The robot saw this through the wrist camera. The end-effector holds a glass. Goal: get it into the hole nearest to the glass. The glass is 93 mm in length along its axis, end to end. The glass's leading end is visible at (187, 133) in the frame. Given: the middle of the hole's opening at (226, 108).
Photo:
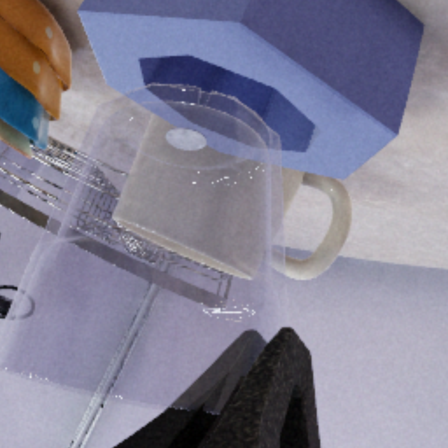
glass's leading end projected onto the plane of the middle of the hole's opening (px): (202, 99)

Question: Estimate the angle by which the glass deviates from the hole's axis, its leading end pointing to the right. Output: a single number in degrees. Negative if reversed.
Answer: -13

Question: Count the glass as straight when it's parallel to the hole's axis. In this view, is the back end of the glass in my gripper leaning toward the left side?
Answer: No

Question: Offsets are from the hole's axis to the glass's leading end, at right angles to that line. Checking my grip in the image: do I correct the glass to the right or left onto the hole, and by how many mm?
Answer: Right, 8.9 mm

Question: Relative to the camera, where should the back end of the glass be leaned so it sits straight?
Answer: Away from the camera

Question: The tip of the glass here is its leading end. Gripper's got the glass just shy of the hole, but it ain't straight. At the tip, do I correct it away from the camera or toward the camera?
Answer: Toward

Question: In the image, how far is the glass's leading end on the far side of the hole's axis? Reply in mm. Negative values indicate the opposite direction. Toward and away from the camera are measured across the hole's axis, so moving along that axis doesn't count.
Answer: 1.6

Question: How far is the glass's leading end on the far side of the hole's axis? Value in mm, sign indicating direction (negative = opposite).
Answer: 1.6
